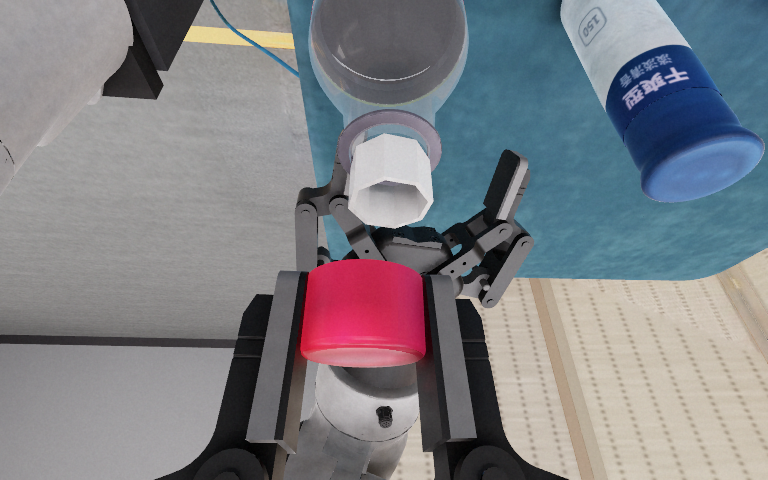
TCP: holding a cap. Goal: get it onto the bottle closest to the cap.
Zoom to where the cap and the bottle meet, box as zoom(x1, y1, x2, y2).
zoom(170, 110, 500, 440)
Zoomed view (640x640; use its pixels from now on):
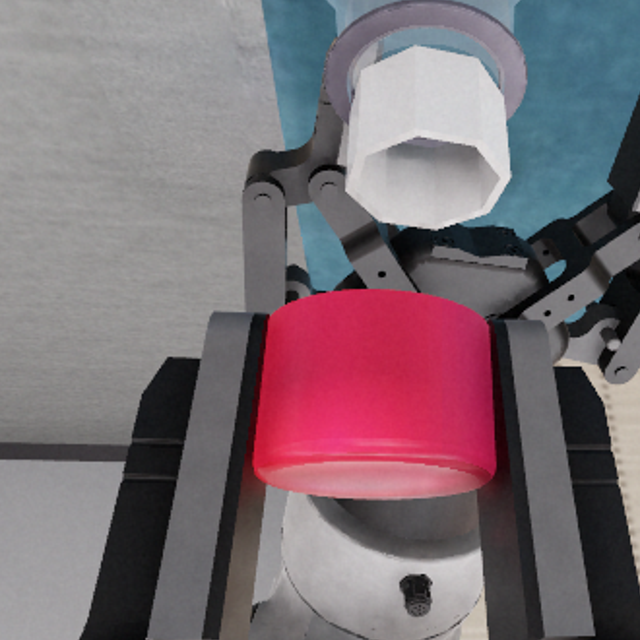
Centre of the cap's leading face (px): (378, 335)
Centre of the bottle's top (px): (426, 184)
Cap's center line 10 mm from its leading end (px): (376, 409)
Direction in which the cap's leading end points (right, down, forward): [0.01, -0.89, 0.46]
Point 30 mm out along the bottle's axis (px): (429, 375)
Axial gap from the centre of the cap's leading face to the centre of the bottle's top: 23.1 mm
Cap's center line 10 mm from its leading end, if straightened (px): (376, 407)
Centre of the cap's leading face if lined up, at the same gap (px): (428, 325)
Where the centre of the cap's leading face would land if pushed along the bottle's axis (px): (382, 196)
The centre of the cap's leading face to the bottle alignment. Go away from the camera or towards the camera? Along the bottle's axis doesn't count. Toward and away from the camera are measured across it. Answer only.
Towards
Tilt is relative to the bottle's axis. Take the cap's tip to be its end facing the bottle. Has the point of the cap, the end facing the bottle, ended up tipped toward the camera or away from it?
Toward the camera
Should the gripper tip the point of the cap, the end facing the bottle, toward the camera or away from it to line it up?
Away from it
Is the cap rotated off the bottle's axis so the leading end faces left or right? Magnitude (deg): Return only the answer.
0°
